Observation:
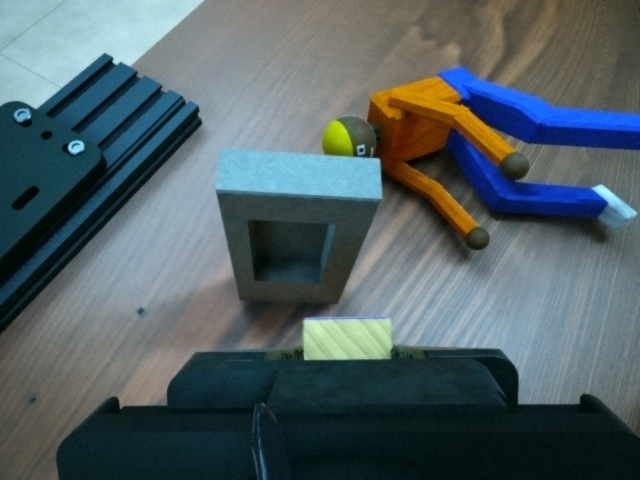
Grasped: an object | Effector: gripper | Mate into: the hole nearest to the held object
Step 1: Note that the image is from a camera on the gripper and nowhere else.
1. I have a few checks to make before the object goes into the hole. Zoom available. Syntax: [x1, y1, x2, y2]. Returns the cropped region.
[160, 90, 510, 440]
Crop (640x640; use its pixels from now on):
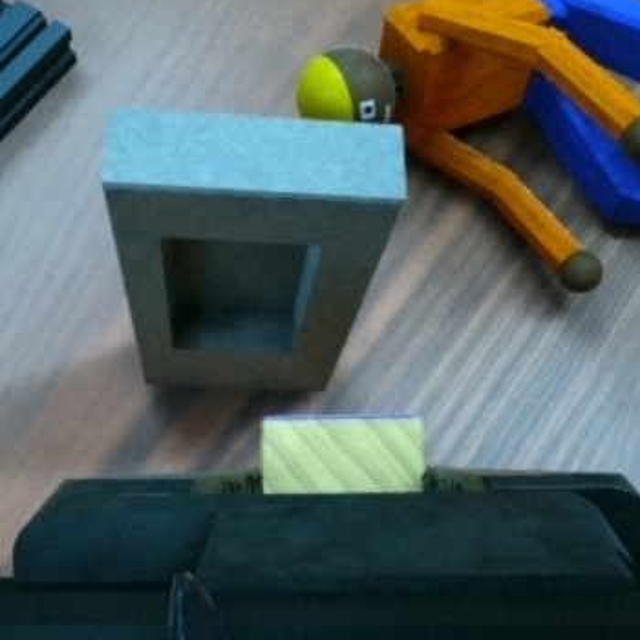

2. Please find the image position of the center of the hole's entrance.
(236, 304)

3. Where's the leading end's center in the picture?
(345, 451)

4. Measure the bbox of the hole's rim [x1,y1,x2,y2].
[160, 236, 322, 354]

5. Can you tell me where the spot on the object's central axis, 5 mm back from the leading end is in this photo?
(345, 473)

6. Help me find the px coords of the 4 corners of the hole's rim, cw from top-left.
(160, 236), (322, 245), (293, 354), (172, 349)

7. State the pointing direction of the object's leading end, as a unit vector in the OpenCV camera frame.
[0.00, -0.91, 0.42]

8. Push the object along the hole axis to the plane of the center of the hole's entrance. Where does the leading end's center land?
(343, 318)

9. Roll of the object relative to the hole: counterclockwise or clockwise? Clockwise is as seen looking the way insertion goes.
Counterclockwise

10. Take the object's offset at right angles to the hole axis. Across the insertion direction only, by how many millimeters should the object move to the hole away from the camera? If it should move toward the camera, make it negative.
-7.9 mm

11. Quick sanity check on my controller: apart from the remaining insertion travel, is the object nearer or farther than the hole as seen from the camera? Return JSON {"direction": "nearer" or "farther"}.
{"direction": "farther"}

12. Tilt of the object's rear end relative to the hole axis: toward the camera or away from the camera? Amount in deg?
Away, 1°

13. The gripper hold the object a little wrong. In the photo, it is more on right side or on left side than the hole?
Right side

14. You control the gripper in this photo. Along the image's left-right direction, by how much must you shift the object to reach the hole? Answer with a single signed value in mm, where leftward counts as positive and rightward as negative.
+25.6 mm

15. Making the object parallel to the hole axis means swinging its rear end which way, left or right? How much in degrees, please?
0°
